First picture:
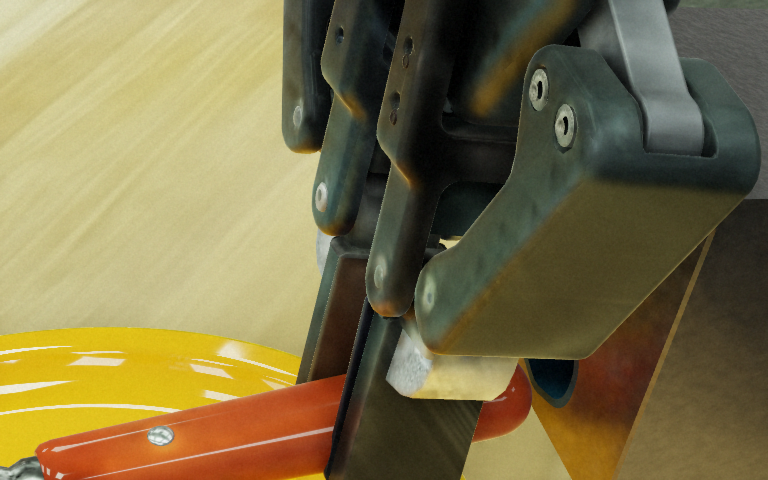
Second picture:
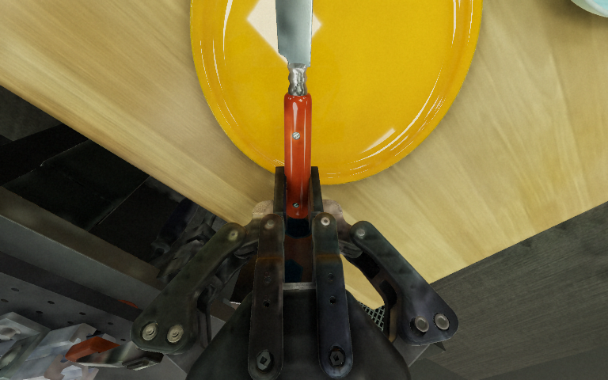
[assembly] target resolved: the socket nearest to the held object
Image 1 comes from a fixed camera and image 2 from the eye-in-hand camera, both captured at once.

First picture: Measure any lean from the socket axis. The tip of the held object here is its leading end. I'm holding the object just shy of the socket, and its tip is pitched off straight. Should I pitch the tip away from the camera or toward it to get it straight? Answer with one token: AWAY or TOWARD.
AWAY

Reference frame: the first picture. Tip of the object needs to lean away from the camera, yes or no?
Yes

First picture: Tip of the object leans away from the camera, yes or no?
No

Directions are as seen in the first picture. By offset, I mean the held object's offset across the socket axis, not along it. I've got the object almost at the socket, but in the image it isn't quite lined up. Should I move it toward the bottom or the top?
top

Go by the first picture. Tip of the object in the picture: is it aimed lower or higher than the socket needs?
higher

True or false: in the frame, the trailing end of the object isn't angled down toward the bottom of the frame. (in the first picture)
False

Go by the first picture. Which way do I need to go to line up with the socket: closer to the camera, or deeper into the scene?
Closer to the camera.
